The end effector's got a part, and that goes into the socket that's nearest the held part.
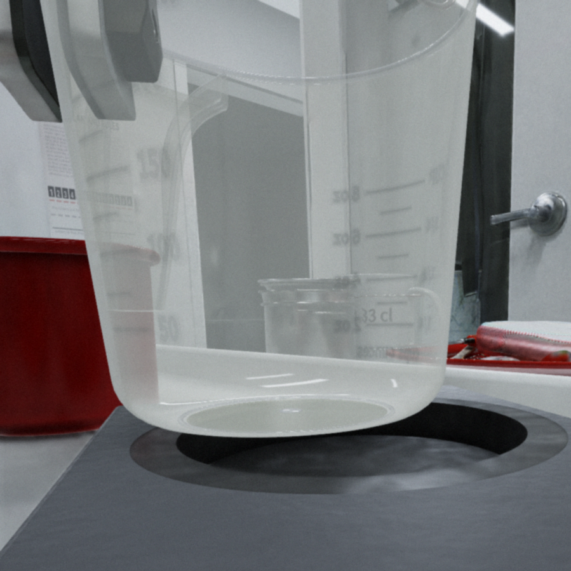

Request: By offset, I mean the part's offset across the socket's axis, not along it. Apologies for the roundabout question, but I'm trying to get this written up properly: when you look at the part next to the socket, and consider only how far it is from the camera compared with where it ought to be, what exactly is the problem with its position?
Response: It's too far from the camera

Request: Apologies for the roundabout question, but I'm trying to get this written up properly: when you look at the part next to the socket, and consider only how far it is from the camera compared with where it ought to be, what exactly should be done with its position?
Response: Move it closer to the camera

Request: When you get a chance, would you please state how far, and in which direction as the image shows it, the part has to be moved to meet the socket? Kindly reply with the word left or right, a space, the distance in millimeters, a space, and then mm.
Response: right 14.3 mm

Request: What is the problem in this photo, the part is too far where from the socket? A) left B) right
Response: A

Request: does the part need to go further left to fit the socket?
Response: no
